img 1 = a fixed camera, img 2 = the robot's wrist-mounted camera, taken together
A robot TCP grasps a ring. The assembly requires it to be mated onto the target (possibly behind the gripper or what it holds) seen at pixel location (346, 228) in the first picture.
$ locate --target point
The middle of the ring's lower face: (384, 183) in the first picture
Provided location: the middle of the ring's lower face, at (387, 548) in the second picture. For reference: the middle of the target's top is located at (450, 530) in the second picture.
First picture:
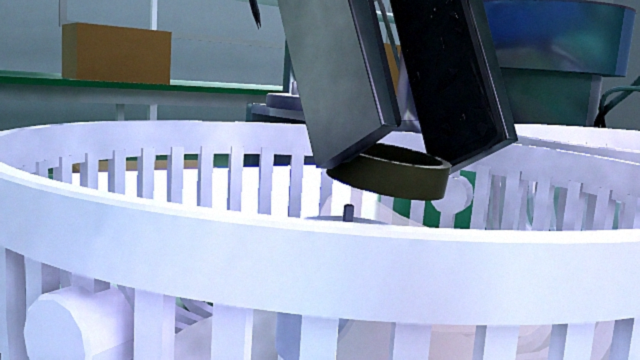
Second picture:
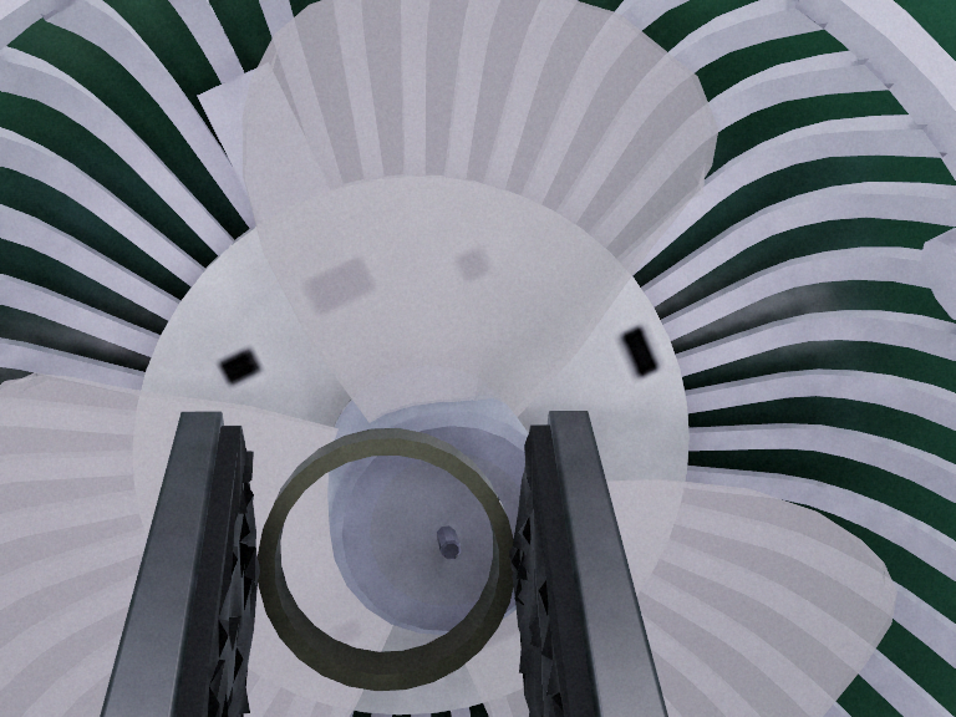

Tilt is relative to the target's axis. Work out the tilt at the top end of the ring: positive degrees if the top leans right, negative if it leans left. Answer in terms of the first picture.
+7°

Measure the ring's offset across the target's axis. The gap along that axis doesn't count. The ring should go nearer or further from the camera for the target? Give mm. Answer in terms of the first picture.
Nearer, 4.1 mm.

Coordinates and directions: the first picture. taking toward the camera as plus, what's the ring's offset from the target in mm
-4.1 mm

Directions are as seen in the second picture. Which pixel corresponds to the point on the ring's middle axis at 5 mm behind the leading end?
(387, 560)

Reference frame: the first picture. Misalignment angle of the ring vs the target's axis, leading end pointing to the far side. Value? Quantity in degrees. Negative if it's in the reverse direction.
2

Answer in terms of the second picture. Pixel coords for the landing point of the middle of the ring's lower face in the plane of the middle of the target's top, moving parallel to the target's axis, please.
(381, 517)

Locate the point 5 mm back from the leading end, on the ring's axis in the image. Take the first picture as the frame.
(389, 162)

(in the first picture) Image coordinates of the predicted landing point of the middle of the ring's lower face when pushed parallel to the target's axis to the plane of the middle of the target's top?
(381, 227)

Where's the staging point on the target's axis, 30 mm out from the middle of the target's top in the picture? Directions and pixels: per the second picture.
(486, 631)
